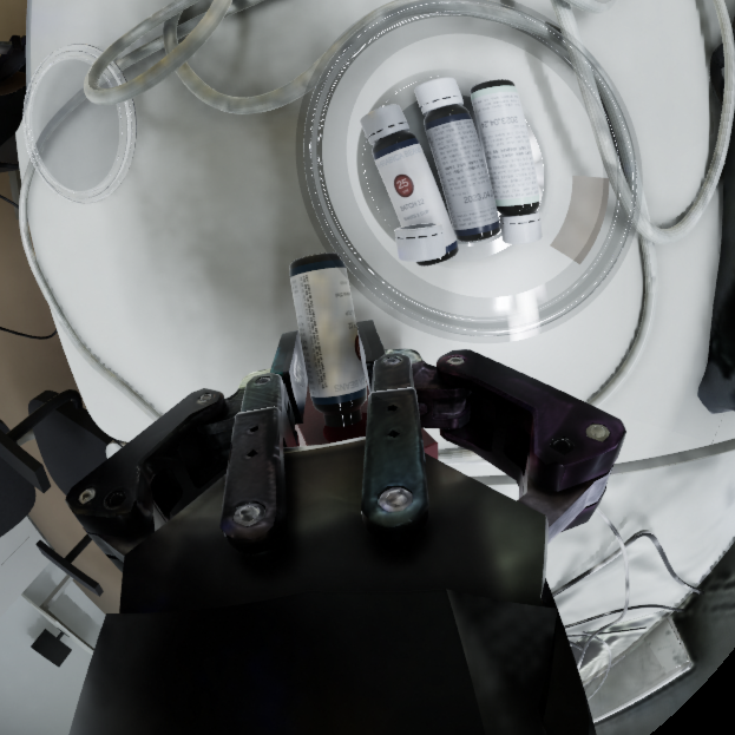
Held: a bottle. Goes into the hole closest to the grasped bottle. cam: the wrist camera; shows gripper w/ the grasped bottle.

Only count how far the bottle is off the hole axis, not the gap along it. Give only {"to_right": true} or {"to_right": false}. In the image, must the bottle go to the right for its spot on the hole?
{"to_right": true}

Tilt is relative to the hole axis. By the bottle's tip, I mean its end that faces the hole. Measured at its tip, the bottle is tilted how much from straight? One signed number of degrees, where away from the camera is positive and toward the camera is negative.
-20°
